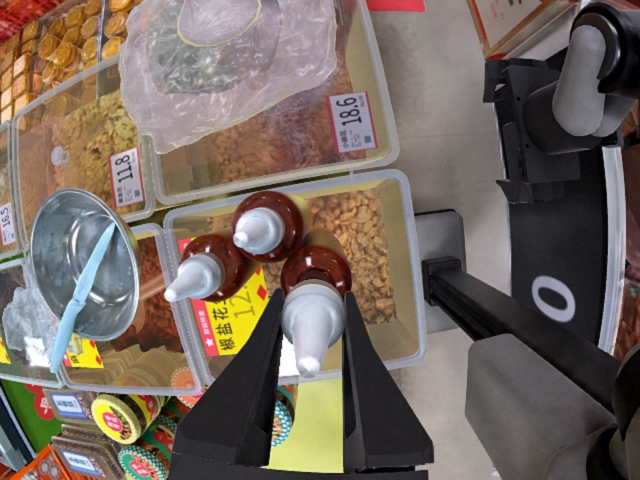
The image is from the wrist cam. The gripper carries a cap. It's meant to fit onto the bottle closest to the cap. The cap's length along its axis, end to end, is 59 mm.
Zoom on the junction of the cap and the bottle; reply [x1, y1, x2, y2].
[220, 280, 420, 480]
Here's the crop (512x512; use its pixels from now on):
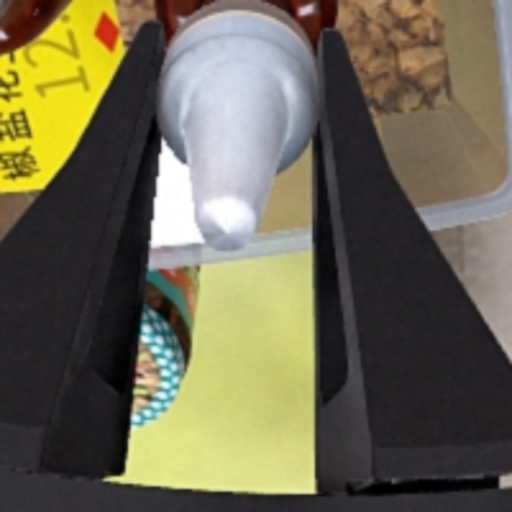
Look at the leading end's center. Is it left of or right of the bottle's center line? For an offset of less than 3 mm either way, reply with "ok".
ok
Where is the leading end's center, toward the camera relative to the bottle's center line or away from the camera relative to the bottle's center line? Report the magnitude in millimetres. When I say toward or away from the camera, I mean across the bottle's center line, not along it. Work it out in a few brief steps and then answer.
Leading end at (240, 69), bottle at (241, 37)
Gap along the axis ≈ 38.2 mm
Pushed straight on, it lands at (247, 16)
Its miss has a component of 22.2 px toward the camera
Scale that way ≈ 4.16 px/mm
Offset = 22.2 / 4.16 = 5.3 mm
So: 5.3 mm toward
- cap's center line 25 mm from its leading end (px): (236, 123)
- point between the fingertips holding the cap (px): (241, 42)
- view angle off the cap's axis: 20°
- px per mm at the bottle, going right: 4.3
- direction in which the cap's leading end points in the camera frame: [0.01, -0.13, 0.99]
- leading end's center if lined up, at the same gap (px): (233, 95)
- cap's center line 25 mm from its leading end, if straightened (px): (233, 121)
